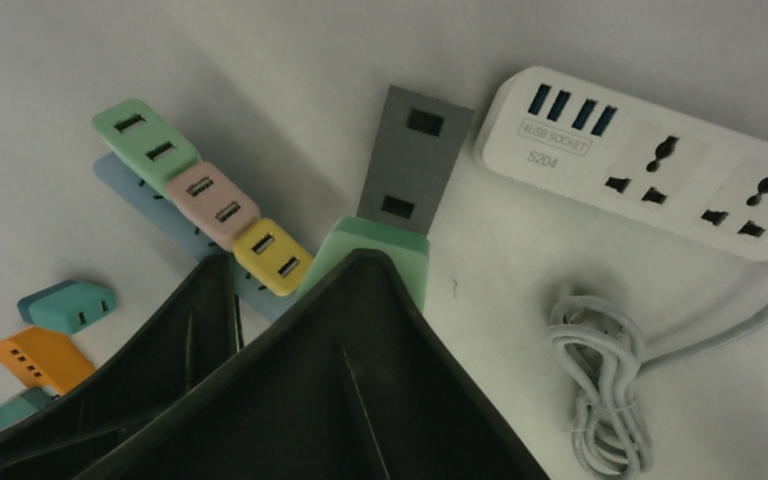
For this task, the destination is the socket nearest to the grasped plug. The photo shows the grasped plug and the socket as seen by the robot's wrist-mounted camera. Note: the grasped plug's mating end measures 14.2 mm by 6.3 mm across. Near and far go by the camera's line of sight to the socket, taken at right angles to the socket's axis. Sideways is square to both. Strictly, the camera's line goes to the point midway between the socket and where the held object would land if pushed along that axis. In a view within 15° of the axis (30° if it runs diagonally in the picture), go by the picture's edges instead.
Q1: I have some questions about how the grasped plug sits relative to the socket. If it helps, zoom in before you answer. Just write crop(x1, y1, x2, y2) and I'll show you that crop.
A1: crop(340, 180, 440, 280)
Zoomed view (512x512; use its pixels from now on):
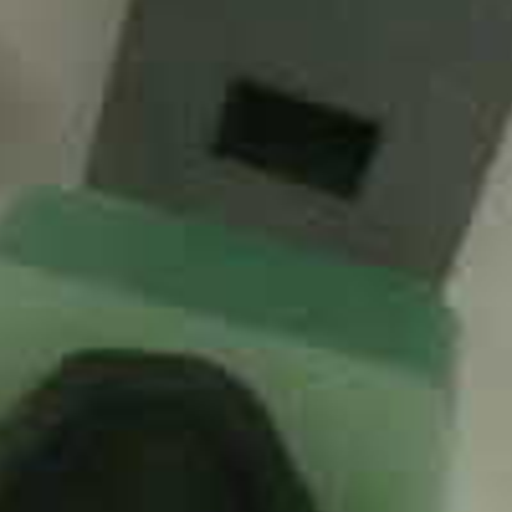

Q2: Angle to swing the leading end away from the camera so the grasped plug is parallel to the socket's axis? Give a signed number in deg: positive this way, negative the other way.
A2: 14

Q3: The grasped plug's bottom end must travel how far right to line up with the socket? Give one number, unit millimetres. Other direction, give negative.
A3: 0.6

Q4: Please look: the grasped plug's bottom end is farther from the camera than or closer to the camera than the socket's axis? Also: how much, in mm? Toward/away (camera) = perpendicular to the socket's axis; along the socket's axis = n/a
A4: farther, 6.5 mm

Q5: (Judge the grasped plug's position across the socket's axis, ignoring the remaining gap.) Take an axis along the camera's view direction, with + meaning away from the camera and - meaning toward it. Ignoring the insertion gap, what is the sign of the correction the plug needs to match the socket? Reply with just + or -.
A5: -
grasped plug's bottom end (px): (242, 243)
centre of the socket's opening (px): (293, 139)
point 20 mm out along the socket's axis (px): (270, 193)
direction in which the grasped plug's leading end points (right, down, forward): [0.19, -0.59, 0.79]
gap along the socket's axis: 18.0 mm
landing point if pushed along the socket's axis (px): (265, 189)
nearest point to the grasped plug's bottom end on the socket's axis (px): (273, 187)
